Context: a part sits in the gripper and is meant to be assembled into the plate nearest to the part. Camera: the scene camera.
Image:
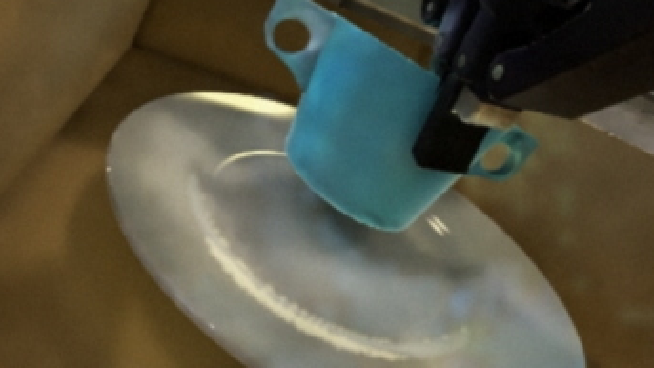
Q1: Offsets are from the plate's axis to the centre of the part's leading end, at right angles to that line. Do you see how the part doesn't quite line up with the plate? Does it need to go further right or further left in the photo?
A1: It needs to go further right.
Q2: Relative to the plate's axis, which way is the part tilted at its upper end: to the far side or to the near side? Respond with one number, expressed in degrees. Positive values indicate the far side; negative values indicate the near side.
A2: +5
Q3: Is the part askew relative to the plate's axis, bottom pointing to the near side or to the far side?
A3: Near side
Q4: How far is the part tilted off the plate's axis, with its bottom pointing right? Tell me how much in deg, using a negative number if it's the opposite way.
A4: -7
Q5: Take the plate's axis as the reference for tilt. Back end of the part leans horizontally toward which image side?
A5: Right
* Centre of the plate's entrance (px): (358, 201)
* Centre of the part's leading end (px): (344, 183)
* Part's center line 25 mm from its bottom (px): (372, 138)
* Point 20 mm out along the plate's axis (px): (375, 163)
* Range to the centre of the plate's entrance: 21.7 cm
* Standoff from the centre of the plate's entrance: 6 mm
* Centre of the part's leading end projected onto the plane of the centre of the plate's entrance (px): (339, 194)
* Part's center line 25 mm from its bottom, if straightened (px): (366, 135)
